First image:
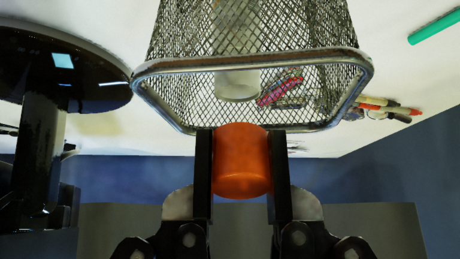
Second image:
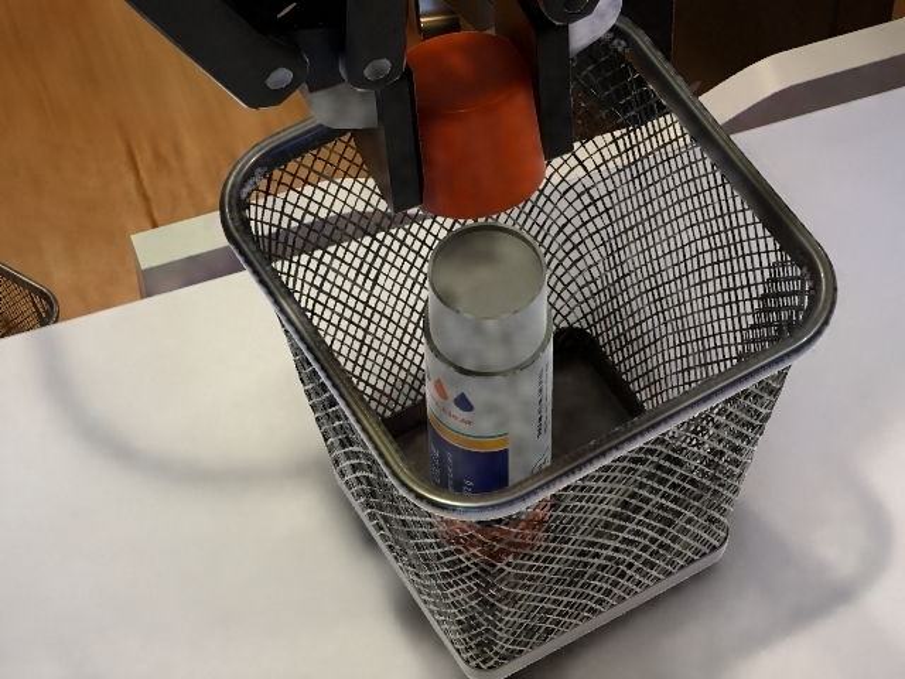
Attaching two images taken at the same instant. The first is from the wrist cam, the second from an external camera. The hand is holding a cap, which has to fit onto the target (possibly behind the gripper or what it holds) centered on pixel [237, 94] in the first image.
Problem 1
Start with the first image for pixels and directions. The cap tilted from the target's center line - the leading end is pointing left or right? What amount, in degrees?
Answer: left, 0.6°

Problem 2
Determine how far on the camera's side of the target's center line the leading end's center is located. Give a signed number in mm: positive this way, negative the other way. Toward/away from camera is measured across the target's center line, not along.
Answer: 5

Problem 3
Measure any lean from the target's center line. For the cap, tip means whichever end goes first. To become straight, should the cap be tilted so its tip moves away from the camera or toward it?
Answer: It should be tilted so its tip moves toward the camera.

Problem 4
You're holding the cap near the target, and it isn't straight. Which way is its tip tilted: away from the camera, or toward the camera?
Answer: away

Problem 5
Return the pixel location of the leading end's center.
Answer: (239, 138)

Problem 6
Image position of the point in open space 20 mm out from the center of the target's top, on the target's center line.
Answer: (237, 131)

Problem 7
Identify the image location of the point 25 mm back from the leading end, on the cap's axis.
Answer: (240, 187)

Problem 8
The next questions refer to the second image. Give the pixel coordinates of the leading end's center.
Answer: (476, 176)

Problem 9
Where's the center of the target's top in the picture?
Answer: (487, 270)

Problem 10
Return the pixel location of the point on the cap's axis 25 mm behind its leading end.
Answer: (457, 71)

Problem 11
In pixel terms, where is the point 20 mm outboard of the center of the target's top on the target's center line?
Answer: (486, 212)

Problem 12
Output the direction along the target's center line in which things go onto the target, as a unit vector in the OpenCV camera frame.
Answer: [0.02, 0.54, 0.84]

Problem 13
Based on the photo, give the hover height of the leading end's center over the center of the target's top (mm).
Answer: 25 mm

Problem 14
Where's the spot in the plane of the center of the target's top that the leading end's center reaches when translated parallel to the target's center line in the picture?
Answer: (477, 249)

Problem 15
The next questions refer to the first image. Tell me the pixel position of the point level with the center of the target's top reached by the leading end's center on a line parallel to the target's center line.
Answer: (238, 90)

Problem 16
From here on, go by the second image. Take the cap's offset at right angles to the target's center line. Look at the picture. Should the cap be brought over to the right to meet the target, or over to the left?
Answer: right

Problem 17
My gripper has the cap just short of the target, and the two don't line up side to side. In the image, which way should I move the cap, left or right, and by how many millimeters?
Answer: Right, 2 mm
